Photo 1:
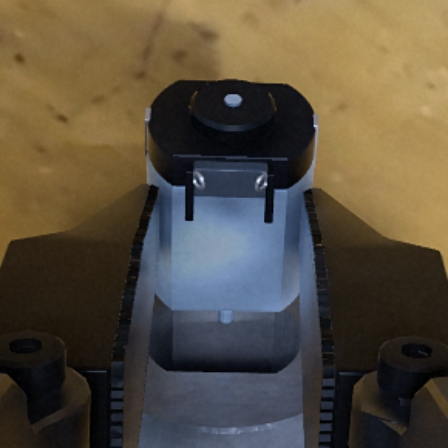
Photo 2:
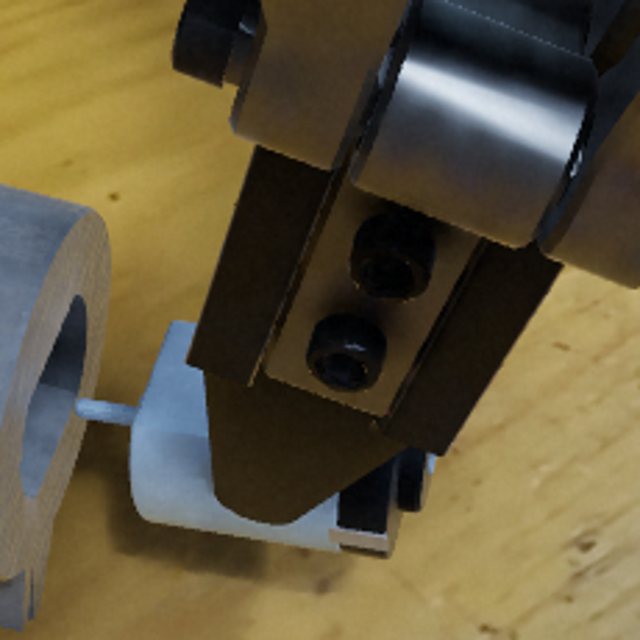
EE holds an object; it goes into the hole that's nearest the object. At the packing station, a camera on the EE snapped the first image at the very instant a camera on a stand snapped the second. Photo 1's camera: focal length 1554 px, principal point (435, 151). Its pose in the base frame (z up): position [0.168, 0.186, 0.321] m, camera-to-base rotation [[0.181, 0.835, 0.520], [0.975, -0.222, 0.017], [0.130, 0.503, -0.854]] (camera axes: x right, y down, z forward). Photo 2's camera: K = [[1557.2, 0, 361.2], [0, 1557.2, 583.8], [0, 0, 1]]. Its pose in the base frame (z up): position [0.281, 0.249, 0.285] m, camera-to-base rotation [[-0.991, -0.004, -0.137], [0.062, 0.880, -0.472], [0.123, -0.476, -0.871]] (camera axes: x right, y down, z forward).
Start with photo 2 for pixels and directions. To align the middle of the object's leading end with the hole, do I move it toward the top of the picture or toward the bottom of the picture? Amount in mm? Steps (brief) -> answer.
Leading end at (77, 407), hole at (55, 397)
Gap along the axis ≈ 2.4 mm
Pushed straight in, it lands at (54, 401)
Its miss has a component of 3.9 px toward the bottom of the picture
Scale that way ≈ 10.02 px/mm
Offset = 3.9 / 10.02 = 0.4 mm
=> up, 0.4 mm

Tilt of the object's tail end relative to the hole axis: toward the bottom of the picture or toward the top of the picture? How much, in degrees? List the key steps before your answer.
Leading end at (77, 407)
30 mm back along its center line: (371, 454)
If it were straight, that would be at (368, 482)
The difference has a component of 28.0 px toward the top of the picture
At about 10.14 px/mm, that's 28.0 / 10.14 = 2.8 mm
Its tail end leans asin(2.8 / 30) = 5° that way, so its leading end points toward the bottom of the picture
=> up, 5 degrees

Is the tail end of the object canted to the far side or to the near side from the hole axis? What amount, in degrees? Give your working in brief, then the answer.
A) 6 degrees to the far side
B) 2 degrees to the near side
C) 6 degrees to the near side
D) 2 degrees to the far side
If it were straight, the object would be seen about 78° from end-on
It's seen about 72° from end-on
Its tail end leans 78 - 72 = 6° to the near side, so its leading end points to the far side
=> C

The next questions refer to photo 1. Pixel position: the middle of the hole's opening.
(223, 335)

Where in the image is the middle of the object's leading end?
(225, 319)

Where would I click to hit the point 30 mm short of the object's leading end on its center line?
(231, 140)

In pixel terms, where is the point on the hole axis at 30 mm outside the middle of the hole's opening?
(231, 138)

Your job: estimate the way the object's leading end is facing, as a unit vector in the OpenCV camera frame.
[-0.11, 0.78, 0.62]

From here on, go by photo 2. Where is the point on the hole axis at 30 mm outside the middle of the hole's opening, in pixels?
(345, 473)

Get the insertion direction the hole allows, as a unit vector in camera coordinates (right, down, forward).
[-0.97, -0.25, 0.00]

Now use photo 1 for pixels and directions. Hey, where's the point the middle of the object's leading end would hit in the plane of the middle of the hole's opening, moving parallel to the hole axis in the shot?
(225, 334)
